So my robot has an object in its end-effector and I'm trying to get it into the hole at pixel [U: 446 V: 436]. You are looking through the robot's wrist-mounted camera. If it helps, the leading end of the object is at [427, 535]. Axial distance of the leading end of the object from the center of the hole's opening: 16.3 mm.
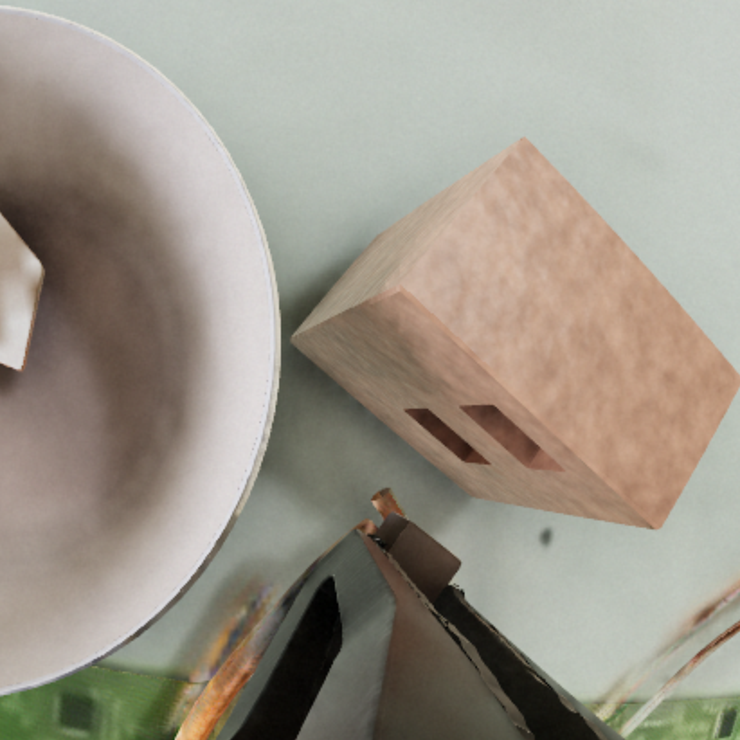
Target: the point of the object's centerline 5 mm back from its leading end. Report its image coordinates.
[409, 560]
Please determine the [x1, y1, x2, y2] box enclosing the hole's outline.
[402, 407, 492, 465]
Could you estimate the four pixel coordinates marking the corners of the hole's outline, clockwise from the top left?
[402, 409], [427, 407], [492, 465], [463, 462]
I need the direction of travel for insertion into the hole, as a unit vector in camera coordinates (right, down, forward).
[0.56, -0.77, 0.30]
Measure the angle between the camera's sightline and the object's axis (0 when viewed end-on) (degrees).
87
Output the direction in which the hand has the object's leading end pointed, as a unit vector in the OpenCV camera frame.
[0.59, -0.77, 0.23]
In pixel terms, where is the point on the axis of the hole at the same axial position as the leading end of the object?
[391, 513]
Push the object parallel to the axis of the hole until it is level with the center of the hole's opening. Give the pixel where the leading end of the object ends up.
[484, 455]
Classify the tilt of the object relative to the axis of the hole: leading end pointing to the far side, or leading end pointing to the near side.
near side
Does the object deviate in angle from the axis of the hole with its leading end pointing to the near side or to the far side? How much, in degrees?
4° to the near side
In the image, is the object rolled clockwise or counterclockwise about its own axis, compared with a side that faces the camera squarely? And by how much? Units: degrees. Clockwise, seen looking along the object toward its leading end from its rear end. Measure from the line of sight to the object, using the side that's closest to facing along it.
26° clockwise
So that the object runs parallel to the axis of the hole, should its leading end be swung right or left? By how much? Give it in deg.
2° left
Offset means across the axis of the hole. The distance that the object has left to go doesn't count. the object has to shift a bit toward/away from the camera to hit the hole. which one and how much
away, 4.2 mm
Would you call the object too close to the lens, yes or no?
Yes
